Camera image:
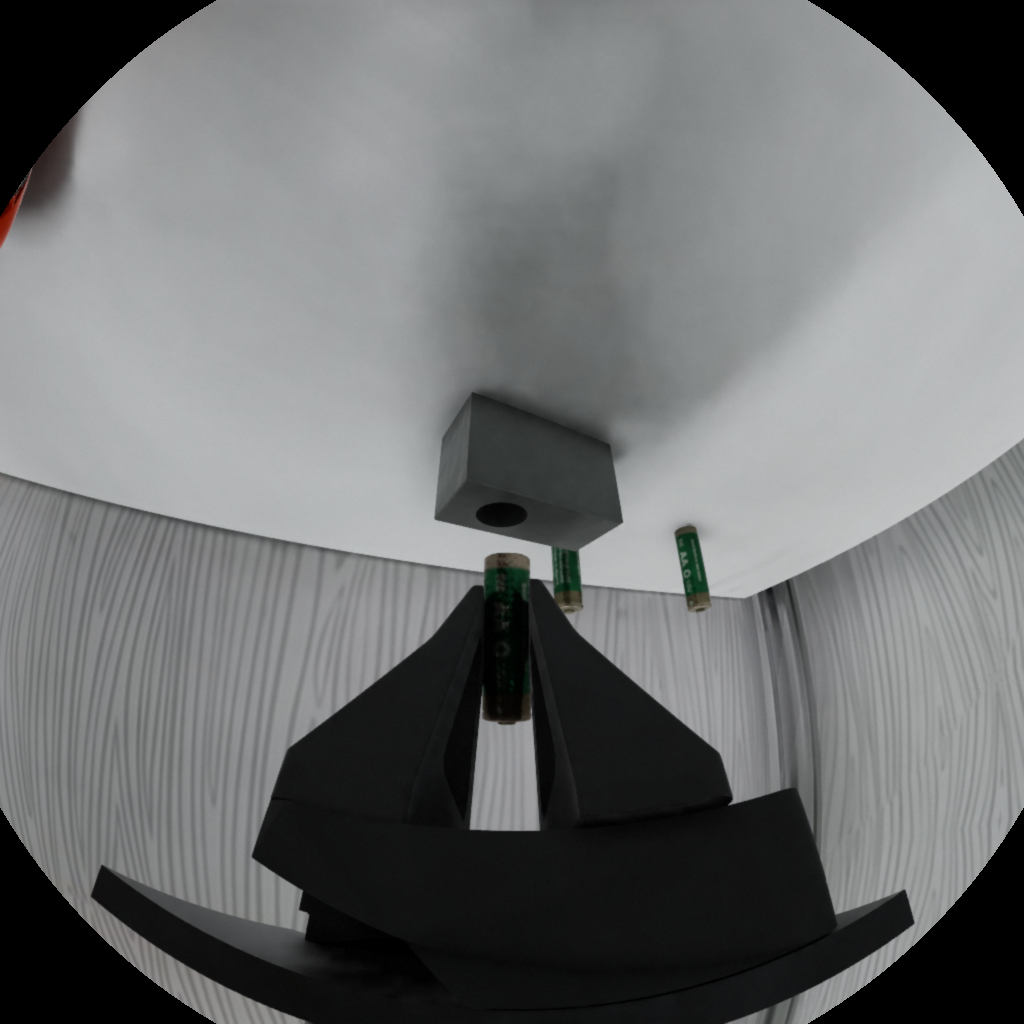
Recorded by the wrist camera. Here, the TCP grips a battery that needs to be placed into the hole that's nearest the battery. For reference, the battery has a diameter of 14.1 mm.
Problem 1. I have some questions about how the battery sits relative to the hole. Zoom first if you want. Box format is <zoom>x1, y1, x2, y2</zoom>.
<zoom>370, 420, 700, 750</zoom>
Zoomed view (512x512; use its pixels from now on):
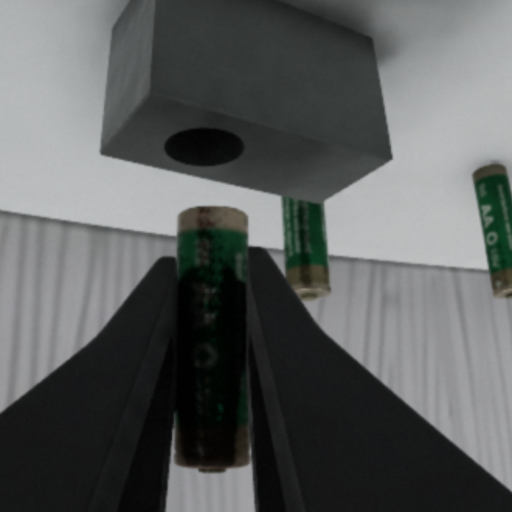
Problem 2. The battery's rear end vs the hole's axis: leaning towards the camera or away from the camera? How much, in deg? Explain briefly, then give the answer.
If it were straight, the battery would be seen about 68° from end-on
It's seen about 73° from end-on
Its rear end leans 73 - 68 = 5° away from the camera, so its leading end points towards the camera
So: away, 5°
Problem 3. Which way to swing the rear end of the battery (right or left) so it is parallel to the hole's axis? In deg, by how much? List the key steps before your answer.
Leading end at x=212, y=213
50 mm back along its center line: x=212, y=470
If it were straight, that would be at x=214, y=472
The difference has a component of 2.4 px left
At about 5.57 px/mm, that's 2.4 / 5.57 = 0.4 mm
Its rear end leans asin(0.4 / 50) = 0° that way
So: 0°
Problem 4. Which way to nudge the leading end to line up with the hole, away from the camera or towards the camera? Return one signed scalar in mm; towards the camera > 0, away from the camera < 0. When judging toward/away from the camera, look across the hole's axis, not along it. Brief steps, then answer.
Leading end at x=212, y=213, hole at x=204, y=148
Gap along the axis ≈ 15.9 mm
Pushed straight in, it lands at x=212, y=143
Its miss has a component of 4.7 px towards the camera
Scale that way ≈ 2.27 px/mm
Offset = 4.7 / 2.27 = 2.1 mm
So: -2.1
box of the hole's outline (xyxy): [164, 127, 244, 166]
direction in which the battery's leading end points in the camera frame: [0.00, -0.92, 0.39]
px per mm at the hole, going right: 4.7
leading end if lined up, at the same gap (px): x=204, y=217
